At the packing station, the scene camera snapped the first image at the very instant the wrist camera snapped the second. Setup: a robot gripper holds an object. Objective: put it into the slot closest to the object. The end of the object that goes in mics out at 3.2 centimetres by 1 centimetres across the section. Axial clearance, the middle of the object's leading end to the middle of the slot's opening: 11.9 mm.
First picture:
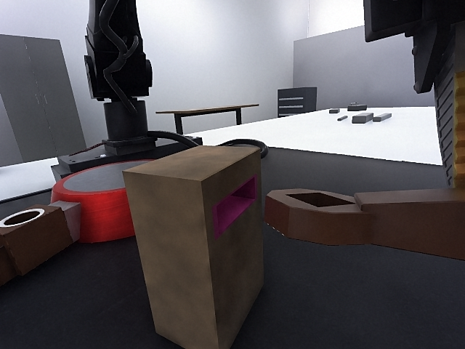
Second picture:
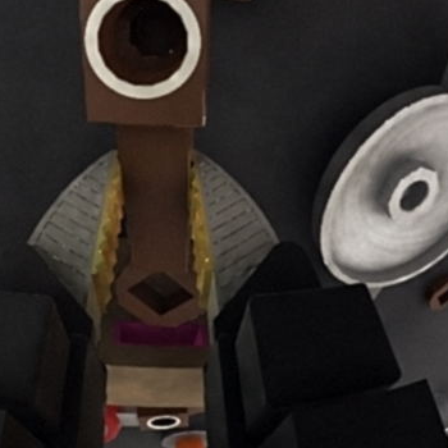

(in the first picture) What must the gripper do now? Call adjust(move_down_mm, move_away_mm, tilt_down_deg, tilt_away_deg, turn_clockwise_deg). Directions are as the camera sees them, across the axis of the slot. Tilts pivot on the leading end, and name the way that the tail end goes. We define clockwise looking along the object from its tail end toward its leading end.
adjust(0.5, -0.6, 1, -7, -11)

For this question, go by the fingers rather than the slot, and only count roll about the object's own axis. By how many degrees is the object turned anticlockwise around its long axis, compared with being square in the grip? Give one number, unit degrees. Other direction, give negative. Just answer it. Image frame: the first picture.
-9

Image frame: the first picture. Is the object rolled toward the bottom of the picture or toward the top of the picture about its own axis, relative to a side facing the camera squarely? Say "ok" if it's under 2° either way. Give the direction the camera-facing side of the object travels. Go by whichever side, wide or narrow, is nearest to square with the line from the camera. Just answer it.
Down
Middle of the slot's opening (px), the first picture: (239, 201)
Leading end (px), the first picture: (267, 205)
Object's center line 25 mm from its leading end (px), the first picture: (338, 215)
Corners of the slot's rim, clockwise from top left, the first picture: (216, 206), (254, 176), (255, 198), (219, 234)
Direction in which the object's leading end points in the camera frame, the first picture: [-0.93, -0.10, 0.35]
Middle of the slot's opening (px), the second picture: (161, 334)
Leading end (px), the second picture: (162, 316)
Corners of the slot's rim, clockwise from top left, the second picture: (120, 321), (199, 324), (202, 345), (119, 342)
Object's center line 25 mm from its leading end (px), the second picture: (162, 270)
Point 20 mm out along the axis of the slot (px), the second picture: (167, 303)
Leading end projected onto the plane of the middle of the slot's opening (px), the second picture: (159, 334)
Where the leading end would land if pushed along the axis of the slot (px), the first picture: (239, 200)
